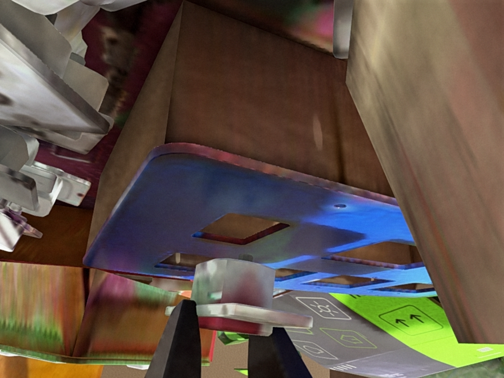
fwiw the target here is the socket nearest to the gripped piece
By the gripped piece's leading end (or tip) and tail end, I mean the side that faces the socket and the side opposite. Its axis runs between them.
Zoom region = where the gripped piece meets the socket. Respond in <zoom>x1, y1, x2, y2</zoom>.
<zoom>140, 188, 330, 378</zoom>
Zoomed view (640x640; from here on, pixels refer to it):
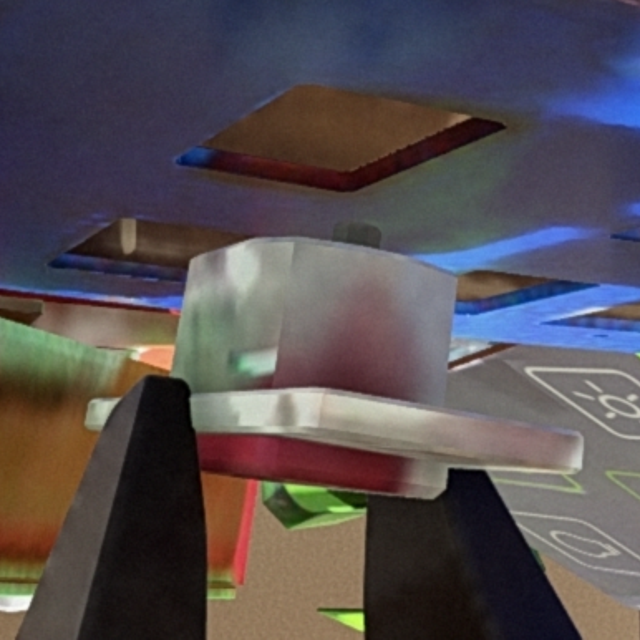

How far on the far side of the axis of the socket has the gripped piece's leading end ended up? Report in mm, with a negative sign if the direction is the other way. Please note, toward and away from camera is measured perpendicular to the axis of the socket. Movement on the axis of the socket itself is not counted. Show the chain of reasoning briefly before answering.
Leading end at [323, 235], socket at [328, 143]
Gap along the axis ≈ 8.3 mm
Pushed straight in, it lands at [329, 148]
Its miss has a component of 4.6 px away from the camera
Scale that way ≈ 2.68 px/mm
Offset = 4.6 / 2.68 = 1.7 mm
Answer: 1.7

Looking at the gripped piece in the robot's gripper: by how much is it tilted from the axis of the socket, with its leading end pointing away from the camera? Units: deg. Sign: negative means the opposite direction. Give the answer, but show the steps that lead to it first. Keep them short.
If it were straight, the gripped piece would be seen about 79° from end-on
It's seen about 79° from end-on
Its tail end leans 79 - 79 = 0°
Answer: 0

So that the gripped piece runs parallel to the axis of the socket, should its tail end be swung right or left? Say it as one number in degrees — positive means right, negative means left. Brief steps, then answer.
Leading end at [323, 235]
20 mm back along its center line: [293, 460]
If it were straight, that would be at [310, 462]
The difference has a component of 16.8 px left
At about 11.4 px/mm, that's 16.8 / 11.4 = 1.5 mm
Its tail end leans asin(1.5 / 20) = 4° that way, so its leading end points right
Answer: 4

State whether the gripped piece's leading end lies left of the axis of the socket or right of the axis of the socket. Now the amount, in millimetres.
right, 0.1 mm

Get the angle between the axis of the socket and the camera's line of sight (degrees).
75°

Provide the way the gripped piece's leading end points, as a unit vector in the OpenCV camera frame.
[0.12, -0.93, 0.36]

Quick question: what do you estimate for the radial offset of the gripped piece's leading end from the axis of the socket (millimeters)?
1.7 mm
